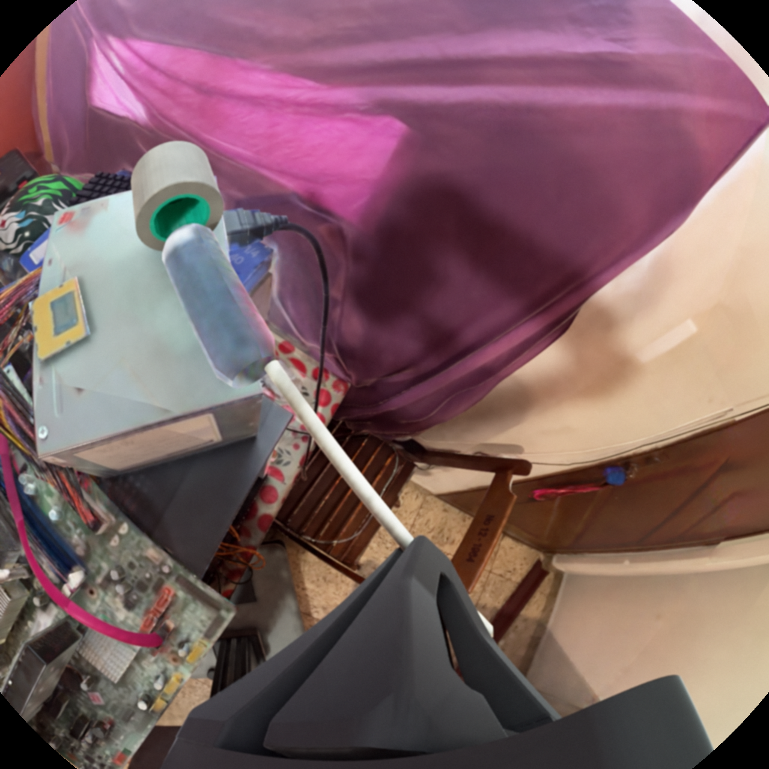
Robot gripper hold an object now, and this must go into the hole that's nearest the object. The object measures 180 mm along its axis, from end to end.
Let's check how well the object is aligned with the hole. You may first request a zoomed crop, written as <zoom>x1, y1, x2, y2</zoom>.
<zoom>80, 160, 340, 420</zoom>
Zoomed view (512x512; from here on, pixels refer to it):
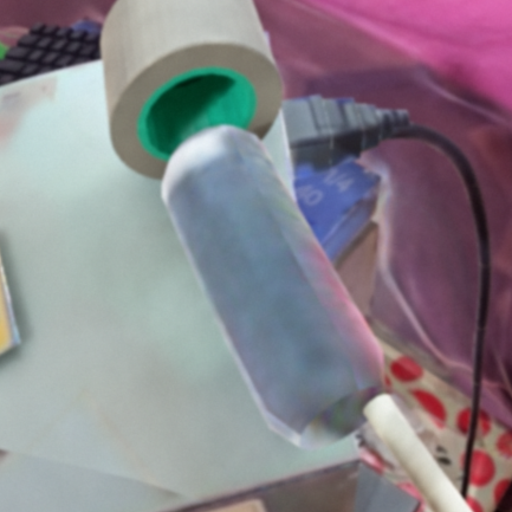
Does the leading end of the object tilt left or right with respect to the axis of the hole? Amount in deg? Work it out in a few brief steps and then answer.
Leading end at [207, 159]
50 mm back along its center line: [311, 349]
If it were straight, that would be at [274, 370]
The difference has a component of 41.1 px right
At about 6.03 px/mm, that's 41.1 / 6.03 = 6.8 mm
Its tail end leans asin(6.8 / 50) = 8° that way, so its leading end points left
Answer: 8 degrees left
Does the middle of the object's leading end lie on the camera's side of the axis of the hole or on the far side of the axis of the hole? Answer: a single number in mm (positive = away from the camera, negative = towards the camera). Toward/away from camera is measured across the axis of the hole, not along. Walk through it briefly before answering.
Leading end at [207, 159], hole at [197, 116]
Gap along the axis ≈ 13.9 mm
Pushed straight in, it lands at [195, 115]
Its miss has a component of 1.5 px towards the camera
Scale that way ≈ 3.39 px/mm
Offset = 1.5 / 3.39 = 0.4 mm
Answer: -0.4
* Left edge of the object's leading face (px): [164, 180]
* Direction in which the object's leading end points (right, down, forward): [-0.59, -0.80, 0.11]
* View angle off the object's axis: 45 degrees
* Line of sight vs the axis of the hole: 42 degrees
